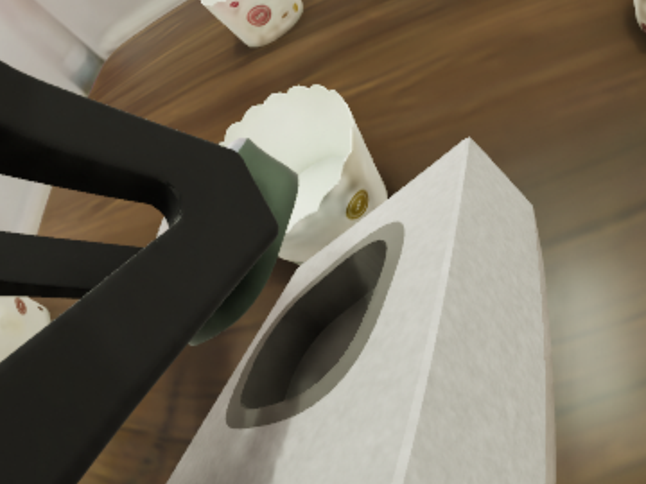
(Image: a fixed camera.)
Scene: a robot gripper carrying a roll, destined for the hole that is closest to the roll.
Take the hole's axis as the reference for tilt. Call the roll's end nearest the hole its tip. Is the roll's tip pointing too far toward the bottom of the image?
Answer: No
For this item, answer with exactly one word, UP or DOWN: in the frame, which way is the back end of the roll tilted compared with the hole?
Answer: DOWN
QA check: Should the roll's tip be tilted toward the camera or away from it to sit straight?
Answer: The tip should be tilted 10° toward the camera.
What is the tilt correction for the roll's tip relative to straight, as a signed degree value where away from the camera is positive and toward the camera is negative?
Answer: -10°
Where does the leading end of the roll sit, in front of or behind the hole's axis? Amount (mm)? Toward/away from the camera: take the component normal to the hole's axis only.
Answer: 1 mm behind
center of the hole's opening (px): [310, 324]
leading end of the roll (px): [243, 261]
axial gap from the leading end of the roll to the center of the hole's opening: 17 mm
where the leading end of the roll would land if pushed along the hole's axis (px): [311, 320]
